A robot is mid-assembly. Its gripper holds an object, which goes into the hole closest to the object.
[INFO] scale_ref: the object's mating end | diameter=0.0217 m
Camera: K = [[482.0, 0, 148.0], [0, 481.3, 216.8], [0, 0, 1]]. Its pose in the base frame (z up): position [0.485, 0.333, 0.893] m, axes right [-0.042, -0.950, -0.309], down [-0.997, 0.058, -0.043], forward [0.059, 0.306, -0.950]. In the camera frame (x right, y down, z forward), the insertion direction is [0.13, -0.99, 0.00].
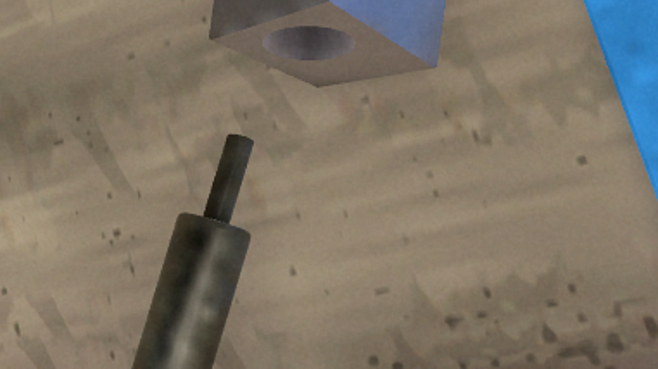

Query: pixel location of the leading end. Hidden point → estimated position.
[240, 138]
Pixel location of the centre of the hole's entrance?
[307, 44]
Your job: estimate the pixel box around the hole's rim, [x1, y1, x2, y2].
[262, 26, 354, 60]
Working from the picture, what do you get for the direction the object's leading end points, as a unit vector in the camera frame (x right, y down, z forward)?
[0.29, -0.96, 0.02]
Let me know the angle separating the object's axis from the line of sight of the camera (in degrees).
77
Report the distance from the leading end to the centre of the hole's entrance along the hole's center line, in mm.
25
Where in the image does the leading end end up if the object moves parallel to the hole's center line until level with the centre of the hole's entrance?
[252, 51]
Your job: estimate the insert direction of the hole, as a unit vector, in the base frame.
[0.98, -0.18, 0.00]
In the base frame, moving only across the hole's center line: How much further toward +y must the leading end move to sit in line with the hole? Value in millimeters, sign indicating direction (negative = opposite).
-15
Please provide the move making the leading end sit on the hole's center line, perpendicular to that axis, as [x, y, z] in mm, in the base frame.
[-2.7, -14.9, 5.5]
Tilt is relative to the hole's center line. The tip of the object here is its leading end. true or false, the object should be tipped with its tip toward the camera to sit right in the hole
true
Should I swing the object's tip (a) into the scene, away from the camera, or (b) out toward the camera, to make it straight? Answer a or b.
b
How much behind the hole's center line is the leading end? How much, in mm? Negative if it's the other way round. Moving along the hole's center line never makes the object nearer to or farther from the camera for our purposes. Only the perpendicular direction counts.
7
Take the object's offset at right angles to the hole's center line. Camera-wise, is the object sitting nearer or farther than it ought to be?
farther
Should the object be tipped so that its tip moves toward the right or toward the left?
Its tip should move toward the left.
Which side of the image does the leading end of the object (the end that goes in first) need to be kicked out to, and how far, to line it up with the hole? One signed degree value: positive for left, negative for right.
9°
